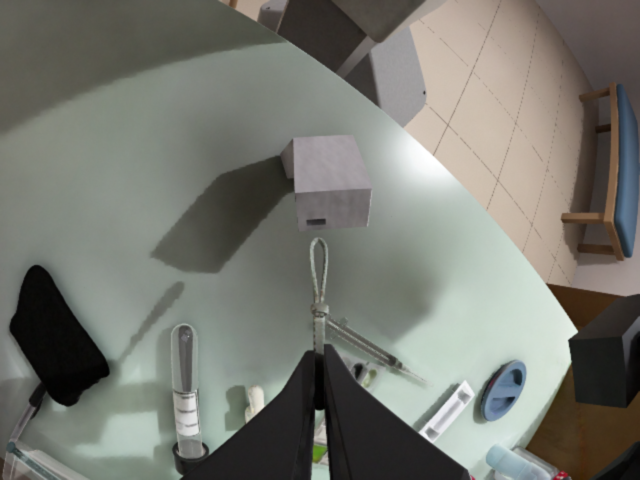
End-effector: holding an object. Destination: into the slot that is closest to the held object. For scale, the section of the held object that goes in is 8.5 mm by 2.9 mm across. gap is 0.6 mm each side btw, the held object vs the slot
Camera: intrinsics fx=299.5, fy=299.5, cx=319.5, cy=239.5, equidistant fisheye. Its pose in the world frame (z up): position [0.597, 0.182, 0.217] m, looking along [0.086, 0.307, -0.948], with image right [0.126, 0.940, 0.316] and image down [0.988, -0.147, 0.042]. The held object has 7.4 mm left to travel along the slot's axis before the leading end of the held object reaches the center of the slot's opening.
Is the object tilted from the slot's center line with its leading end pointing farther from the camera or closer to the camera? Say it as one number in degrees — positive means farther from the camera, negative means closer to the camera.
0

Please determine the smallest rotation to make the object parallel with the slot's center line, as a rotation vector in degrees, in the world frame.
[-3, 0, 3]

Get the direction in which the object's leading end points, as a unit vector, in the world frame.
[-0.66, 0.31, -0.69]

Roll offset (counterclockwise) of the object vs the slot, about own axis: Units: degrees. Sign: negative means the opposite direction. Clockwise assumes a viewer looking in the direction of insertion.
-12

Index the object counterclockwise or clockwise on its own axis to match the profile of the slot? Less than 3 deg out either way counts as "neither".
Counterclockwise

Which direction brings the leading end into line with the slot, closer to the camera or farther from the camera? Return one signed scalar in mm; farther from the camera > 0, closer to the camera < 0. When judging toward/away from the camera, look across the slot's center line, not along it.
-5

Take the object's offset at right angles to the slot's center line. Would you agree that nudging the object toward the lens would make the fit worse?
No

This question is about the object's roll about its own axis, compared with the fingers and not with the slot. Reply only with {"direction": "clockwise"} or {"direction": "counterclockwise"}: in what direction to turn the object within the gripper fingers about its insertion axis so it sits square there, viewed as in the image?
{"direction": "counterclockwise"}

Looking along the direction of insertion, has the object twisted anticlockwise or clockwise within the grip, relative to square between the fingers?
clockwise

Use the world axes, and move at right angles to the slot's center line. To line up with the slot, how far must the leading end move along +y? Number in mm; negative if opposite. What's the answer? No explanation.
-1
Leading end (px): x=318, y=239
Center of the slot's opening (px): x=316, y=222
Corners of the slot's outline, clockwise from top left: x=306, y=219, x=325, y=218, x=325, y=224, x=306, y=225
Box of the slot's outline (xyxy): [306, 218, 325, 225]
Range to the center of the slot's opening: 15.2 cm
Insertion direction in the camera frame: [-0.08, -0.72, 0.69]
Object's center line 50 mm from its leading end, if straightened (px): x=328, y=330
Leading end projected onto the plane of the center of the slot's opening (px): x=317, y=229
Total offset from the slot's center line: 5 mm
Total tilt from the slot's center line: 4 deg
